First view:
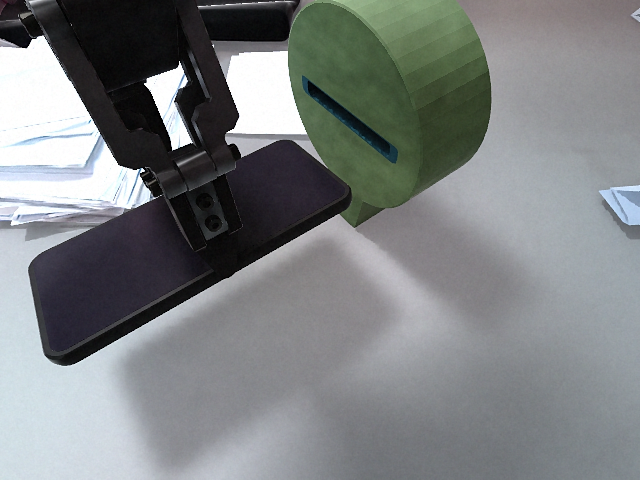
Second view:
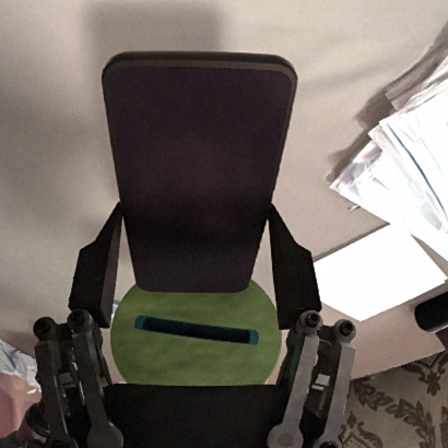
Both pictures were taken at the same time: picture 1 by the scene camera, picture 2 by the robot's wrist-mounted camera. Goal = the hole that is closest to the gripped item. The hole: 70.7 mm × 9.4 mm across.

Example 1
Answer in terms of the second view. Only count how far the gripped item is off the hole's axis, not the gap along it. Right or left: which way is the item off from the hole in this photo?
It's off to the left.
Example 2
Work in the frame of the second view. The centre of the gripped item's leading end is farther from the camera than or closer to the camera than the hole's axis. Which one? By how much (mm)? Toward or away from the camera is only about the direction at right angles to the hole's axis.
20.2 mm farther
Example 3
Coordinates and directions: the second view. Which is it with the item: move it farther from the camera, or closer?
Move it closer to the camera, 20.2 mm.
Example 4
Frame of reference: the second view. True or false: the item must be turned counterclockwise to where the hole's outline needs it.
False
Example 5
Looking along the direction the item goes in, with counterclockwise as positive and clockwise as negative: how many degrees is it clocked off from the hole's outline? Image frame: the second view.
9°
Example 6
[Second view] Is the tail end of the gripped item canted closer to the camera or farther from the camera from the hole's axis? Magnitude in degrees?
1° closer
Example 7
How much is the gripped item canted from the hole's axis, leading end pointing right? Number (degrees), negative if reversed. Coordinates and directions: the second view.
-2
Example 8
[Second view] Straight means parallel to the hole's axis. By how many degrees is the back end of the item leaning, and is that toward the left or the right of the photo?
2°, toward the right.
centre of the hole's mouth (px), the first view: (345, 116)
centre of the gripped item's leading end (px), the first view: (320, 166)
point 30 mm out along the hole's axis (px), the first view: (299, 140)
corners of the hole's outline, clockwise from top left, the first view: (307, 79), (390, 144), (388, 159), (308, 93)
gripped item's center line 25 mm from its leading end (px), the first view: (282, 185)
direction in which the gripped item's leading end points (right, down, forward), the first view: [0.82, -0.48, 0.31]
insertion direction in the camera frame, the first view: [0.80, -0.50, 0.32]
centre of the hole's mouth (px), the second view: (196, 330)
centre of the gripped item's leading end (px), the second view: (192, 288)
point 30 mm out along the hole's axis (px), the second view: (196, 310)
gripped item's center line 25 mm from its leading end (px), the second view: (193, 266)
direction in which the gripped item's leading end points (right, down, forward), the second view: [-0.01, 0.71, 0.70]
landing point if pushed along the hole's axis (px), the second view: (192, 303)
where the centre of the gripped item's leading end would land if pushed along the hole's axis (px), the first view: (350, 149)
